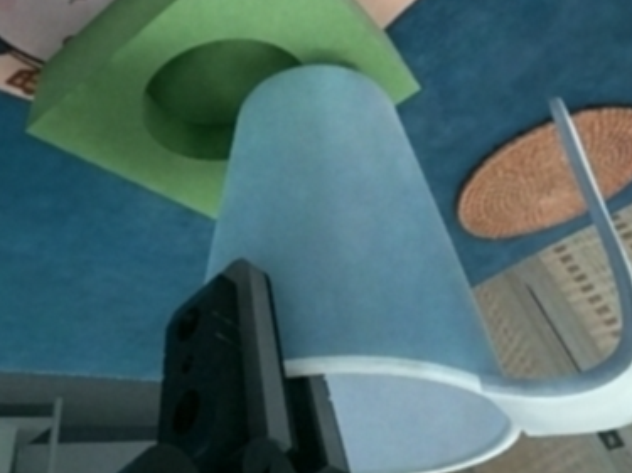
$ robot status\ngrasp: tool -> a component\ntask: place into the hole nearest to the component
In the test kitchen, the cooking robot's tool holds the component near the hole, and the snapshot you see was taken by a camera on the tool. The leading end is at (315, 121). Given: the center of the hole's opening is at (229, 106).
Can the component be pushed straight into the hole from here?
Not yet. Swing the component's tail end 11 degrees right and 6 degrees away from the camera, pivoting on its leading end. Shift the component 31.7 mm left and 14.3 mm towards the camera. Then push it straight in.
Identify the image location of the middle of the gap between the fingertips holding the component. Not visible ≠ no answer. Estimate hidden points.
(243, 325)
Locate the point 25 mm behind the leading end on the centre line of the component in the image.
(320, 170)
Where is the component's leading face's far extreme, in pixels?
(323, 170)
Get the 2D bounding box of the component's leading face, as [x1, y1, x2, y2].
[240, 62, 390, 170]
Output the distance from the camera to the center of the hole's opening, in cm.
18.8 cm
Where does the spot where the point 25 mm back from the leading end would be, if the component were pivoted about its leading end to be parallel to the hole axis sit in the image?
(333, 172)
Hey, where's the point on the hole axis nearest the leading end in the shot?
(231, 119)
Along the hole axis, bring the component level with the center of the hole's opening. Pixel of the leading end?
(310, 109)
